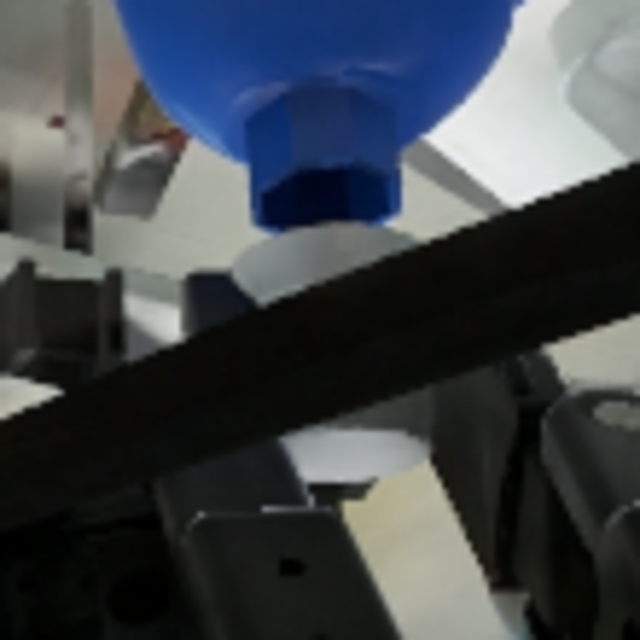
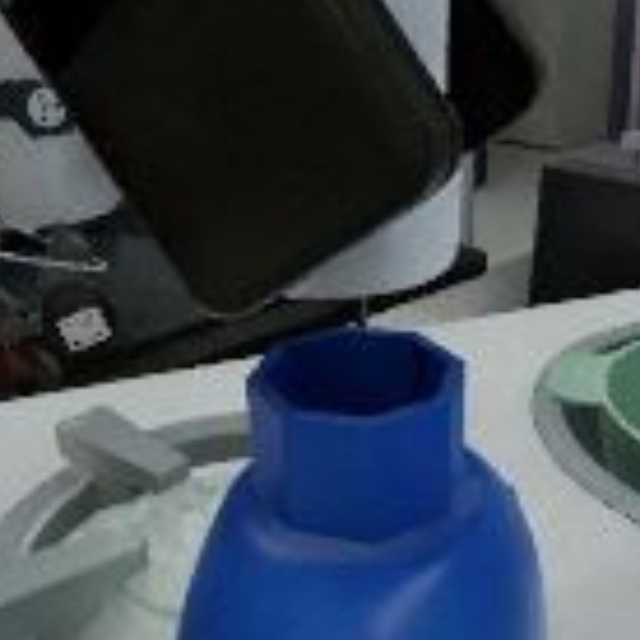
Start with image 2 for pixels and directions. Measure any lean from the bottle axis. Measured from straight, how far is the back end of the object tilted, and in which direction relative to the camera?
3°, toward the camera
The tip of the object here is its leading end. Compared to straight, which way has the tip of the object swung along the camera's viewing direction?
Away from the camera
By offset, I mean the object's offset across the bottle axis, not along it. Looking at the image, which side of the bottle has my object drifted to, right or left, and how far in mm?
Left, 4 mm
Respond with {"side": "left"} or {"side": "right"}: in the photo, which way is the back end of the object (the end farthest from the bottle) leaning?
{"side": "right"}
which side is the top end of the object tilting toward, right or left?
right
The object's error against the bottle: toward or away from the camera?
Away
